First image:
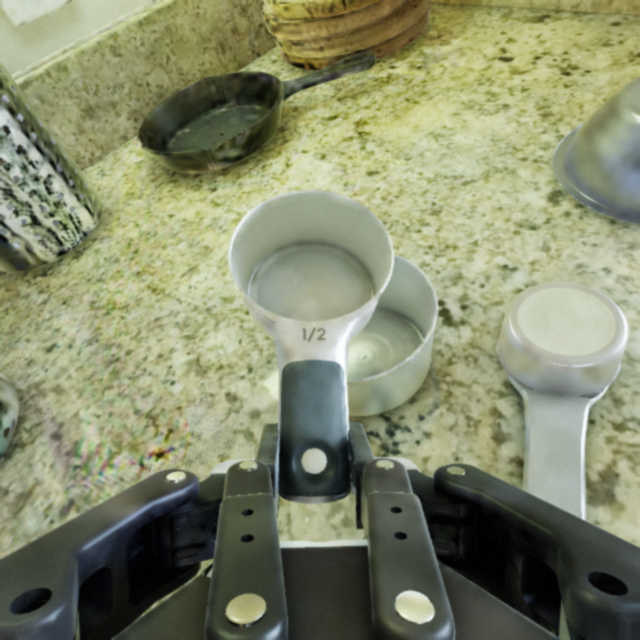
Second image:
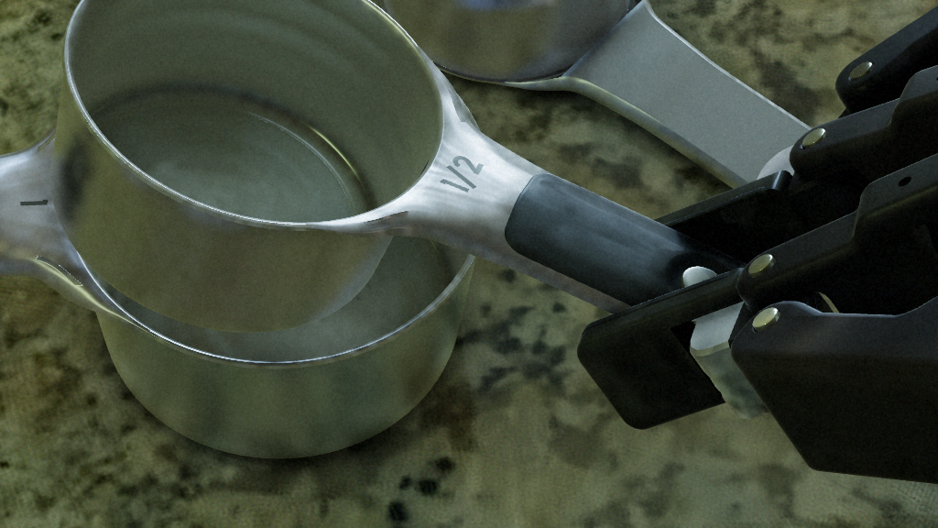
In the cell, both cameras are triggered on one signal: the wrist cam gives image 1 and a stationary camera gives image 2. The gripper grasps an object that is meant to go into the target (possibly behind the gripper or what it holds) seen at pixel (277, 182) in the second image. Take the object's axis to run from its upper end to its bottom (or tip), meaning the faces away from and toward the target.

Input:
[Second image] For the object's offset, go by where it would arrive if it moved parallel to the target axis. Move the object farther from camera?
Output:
Yes
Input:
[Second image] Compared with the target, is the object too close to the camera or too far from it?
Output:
Too close
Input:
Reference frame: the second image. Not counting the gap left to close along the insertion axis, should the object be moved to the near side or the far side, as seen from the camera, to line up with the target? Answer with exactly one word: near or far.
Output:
far
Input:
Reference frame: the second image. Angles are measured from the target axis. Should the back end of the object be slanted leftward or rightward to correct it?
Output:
It should be slanted leftward.
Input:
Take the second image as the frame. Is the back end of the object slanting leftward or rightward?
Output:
It slants rightward.
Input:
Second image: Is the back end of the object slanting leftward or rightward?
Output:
It slants rightward.
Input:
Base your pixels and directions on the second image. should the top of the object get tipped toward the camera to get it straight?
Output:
yes
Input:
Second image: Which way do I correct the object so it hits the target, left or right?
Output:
right
